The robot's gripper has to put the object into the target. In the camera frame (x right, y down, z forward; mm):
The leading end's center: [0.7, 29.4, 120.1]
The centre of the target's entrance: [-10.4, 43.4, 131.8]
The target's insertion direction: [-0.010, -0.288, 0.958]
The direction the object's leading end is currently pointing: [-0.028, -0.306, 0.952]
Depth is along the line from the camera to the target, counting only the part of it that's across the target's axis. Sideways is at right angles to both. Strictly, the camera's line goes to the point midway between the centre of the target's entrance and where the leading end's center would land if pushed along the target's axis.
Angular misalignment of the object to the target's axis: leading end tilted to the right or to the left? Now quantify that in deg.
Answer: Left, 1 degree
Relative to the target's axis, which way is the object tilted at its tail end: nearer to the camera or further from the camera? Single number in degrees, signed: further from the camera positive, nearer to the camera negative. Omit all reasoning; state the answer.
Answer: 1
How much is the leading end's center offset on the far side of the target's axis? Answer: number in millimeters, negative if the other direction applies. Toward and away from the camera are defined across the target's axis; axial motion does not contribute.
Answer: -17.3
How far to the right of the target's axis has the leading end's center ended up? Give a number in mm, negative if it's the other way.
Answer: 10.1
